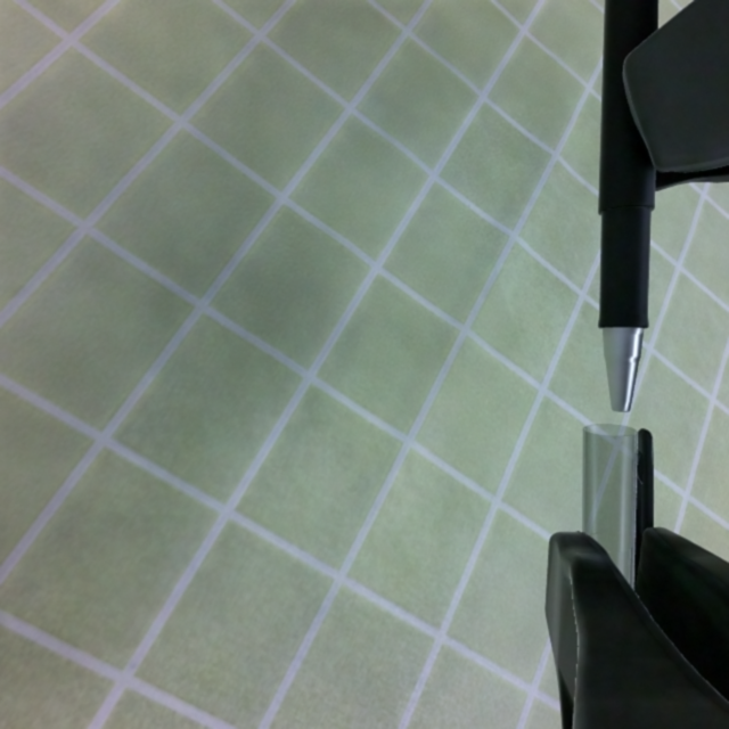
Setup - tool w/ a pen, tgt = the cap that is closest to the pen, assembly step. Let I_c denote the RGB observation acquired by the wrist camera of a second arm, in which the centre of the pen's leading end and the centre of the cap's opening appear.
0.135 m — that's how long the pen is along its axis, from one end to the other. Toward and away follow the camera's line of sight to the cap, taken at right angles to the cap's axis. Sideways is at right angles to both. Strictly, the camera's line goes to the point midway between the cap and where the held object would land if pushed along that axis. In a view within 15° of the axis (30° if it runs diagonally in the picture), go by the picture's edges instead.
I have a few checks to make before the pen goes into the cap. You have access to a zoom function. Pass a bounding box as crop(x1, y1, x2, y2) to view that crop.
crop(470, 220, 720, 470)
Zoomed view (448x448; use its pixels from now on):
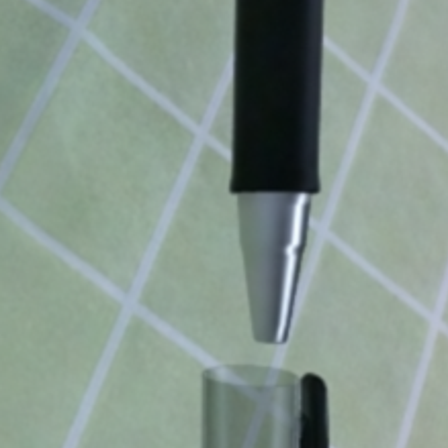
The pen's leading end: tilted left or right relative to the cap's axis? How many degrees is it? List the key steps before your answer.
Leading end at (269, 342)
30 mm back along its center line: (277, 51)
If it were straight, that would be at (276, 47)
The difference has a component of 2.3 px right
At about 10.97 px/mm, that's 2.3 / 10.97 = 0.2 mm
Its tail end leans asin(0.2 / 30) = 0° that way
Final answer: 0°
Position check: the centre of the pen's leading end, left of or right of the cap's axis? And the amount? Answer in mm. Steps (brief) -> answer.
Leading end at (269, 342), cap at (249, 375)
Gap along the axis ≈ 4.6 mm
Pushed straight in, it lands at (269, 385)
Its miss has a component of 19.3 px right
Scale that way ≈ 10.37 px/mm
Offset = 19.3 / 10.37 = 1.9 mm
Final answer: 1.9 mm right
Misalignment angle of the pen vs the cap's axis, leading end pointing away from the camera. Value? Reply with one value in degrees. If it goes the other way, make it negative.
-6
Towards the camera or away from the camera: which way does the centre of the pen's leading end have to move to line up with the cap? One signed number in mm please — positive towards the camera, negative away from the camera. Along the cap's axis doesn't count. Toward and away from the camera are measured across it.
-4.1
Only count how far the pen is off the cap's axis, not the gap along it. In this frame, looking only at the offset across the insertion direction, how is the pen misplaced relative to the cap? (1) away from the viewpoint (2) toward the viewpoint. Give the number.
2
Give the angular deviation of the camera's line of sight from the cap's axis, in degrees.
76
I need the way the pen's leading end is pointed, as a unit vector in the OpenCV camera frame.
[-0.01, 1.00, 0.03]
